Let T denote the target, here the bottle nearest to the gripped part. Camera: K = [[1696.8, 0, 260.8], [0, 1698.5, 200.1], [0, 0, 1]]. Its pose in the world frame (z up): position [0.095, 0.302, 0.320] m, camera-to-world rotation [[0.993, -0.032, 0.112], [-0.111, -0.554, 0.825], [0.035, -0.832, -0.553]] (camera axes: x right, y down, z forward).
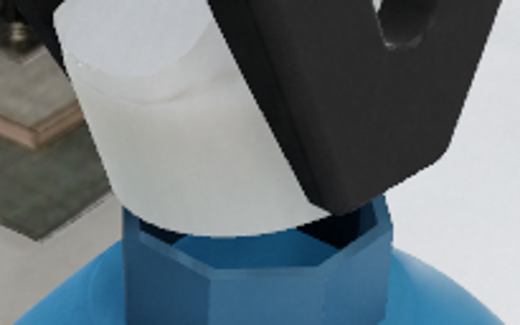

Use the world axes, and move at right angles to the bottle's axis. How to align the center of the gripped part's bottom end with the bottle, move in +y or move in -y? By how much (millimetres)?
4 mm -y
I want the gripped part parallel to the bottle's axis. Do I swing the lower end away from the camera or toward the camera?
toward
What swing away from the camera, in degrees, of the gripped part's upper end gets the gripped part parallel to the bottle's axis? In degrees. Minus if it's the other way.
5
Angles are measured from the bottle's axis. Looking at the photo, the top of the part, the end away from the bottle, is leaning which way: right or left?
left
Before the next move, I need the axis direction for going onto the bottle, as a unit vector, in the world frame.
[0.00, 0.00, -1.00]
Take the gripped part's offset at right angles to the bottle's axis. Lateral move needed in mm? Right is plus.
-1 mm
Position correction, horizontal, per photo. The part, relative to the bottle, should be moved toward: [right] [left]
Left
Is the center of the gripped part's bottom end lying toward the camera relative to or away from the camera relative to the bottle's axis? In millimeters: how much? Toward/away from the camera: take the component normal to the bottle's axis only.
5 mm away
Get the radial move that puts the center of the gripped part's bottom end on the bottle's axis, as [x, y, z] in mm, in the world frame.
[-1.7, -4.4, 0.0]
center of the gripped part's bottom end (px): (269, 129)
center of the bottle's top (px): (255, 199)
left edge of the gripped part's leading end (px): (109, 157)
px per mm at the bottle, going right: 10.6
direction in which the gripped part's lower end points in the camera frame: [0.23, 0.77, 0.60]
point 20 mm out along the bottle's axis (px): (262, 8)
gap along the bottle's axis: 5 mm
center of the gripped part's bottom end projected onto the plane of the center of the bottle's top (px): (267, 173)
